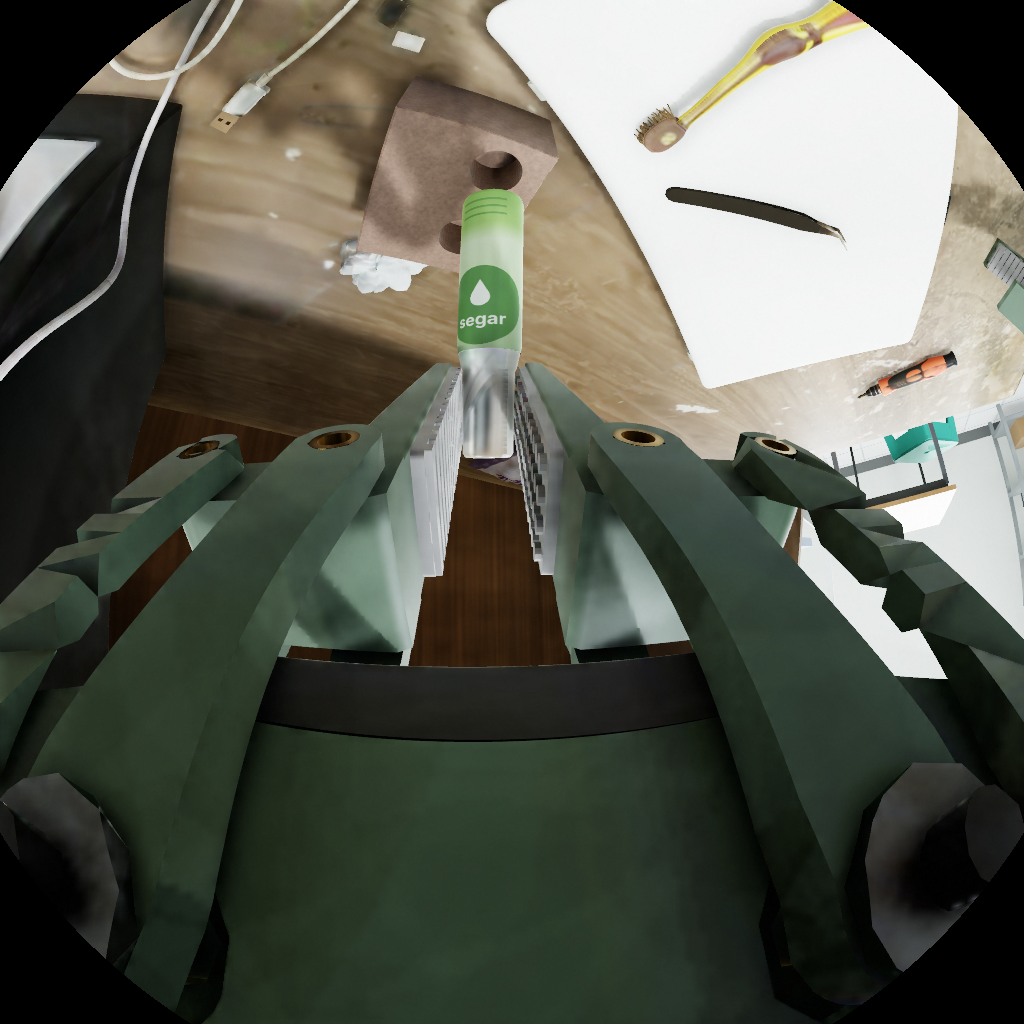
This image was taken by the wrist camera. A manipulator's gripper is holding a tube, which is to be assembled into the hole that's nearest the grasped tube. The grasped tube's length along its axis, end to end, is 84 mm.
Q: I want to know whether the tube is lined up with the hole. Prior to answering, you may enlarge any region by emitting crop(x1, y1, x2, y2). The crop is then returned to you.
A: crop(300, 80, 650, 430)
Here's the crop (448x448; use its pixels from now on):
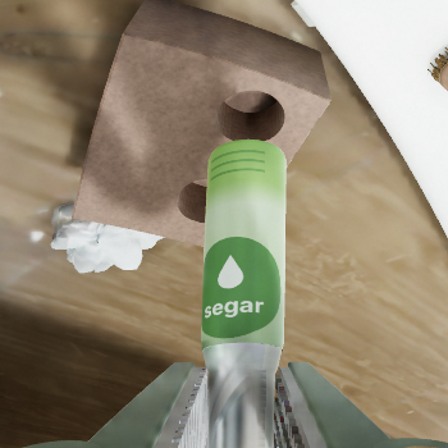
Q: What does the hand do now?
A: Swing the tube's back end 26 degrees toward the viewer, pivoting on its leading end. Move the tube 8.8 mm away from the viewer. Then push it straight in.
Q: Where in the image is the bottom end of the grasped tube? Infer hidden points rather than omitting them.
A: (247, 156)
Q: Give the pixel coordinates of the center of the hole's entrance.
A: (250, 118)
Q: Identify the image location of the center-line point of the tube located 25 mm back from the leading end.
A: (246, 241)
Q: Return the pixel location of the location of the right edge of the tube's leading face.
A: (285, 156)
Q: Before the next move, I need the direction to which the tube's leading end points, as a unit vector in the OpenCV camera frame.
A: [0.00, -0.98, -0.19]
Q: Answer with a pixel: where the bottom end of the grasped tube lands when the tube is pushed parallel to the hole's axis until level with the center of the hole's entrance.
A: (249, 95)
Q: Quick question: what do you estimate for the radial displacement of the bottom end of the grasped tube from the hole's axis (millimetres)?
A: 8.8 mm
